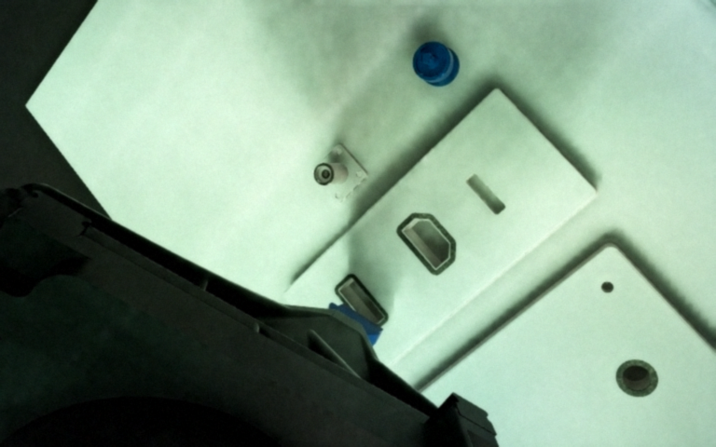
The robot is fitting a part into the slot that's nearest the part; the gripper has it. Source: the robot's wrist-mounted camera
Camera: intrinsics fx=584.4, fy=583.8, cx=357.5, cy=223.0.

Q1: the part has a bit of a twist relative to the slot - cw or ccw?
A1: ccw

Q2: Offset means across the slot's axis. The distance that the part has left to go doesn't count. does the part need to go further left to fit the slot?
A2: yes

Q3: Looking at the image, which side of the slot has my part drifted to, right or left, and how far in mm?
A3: Right, 3 mm

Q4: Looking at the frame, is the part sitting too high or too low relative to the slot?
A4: Too low
